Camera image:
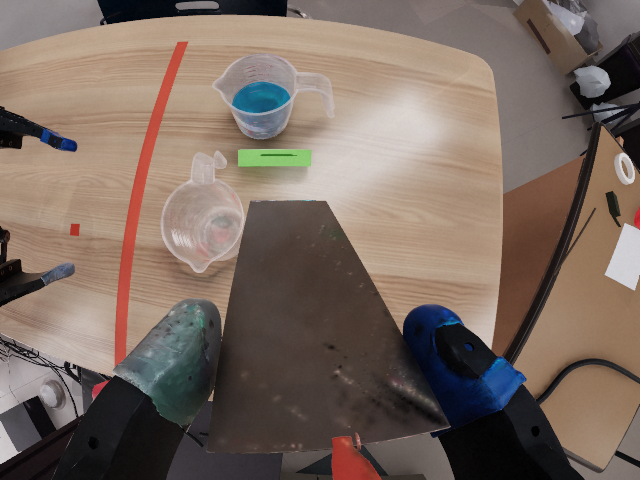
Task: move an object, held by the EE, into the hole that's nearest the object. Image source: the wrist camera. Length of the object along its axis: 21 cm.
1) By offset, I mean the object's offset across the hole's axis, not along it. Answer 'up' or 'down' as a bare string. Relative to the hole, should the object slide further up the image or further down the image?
up
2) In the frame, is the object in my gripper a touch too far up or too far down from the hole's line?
down
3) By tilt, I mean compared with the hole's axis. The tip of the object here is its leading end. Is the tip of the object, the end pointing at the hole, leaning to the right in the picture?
No
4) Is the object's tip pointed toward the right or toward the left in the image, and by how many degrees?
Toward the left, 2°
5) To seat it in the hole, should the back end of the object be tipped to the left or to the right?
left
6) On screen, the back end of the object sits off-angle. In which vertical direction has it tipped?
Down
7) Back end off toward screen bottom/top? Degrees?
Toward screen bottom, 4°
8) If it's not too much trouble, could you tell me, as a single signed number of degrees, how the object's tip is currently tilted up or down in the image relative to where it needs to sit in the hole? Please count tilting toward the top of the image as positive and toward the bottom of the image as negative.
+4°
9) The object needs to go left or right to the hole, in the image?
Left
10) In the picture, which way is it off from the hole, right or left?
right
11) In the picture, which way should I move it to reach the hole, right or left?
left
